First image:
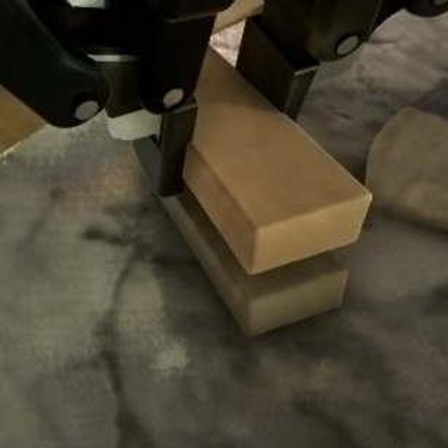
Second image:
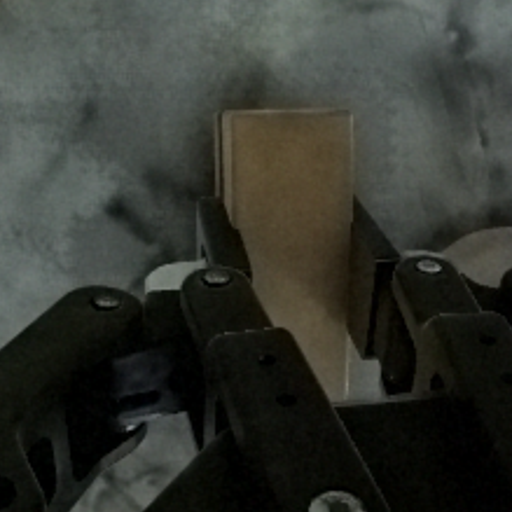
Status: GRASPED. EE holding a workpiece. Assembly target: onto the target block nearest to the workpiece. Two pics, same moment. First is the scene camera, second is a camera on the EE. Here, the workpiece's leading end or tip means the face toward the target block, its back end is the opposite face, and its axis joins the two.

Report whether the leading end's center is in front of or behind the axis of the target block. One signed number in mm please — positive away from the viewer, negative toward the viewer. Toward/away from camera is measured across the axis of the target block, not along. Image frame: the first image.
-0.5

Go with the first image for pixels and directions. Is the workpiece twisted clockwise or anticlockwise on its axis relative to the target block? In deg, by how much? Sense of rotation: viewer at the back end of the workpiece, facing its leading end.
anticlockwise, 0.3°

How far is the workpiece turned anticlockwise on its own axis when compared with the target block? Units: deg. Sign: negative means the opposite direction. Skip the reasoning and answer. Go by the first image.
0.3

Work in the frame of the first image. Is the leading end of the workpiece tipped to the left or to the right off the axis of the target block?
left

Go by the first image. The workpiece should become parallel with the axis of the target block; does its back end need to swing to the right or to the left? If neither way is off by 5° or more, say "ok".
ok

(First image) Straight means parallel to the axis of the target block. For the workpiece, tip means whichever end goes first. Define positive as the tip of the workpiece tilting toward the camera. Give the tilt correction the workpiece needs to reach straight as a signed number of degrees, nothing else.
2.2

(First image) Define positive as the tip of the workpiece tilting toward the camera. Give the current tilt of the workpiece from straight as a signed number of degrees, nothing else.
-2.2

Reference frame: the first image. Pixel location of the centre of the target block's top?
[220, 187]

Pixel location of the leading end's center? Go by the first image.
[218, 154]

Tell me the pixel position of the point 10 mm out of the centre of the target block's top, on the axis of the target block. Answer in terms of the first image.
[220, 160]

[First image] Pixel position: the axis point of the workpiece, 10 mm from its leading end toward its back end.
[220, 124]

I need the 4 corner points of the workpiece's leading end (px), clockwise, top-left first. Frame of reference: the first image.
[126, 96], [199, 75], [358, 242], [248, 277]

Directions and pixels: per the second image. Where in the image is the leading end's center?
[280, 279]

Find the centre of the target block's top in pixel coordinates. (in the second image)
[273, 267]

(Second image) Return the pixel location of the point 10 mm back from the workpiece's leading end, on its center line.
[289, 292]

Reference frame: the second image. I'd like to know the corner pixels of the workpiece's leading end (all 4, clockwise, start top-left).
[221, 110], [334, 107], [328, 427], [225, 435]

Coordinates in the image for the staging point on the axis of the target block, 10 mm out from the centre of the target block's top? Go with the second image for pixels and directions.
[280, 276]

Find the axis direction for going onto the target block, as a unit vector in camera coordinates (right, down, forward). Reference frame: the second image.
[0.01, -0.09, 1.00]

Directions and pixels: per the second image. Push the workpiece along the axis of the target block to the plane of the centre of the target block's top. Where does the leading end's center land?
[271, 269]

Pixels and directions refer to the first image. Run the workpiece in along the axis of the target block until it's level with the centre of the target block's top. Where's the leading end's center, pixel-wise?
[219, 188]
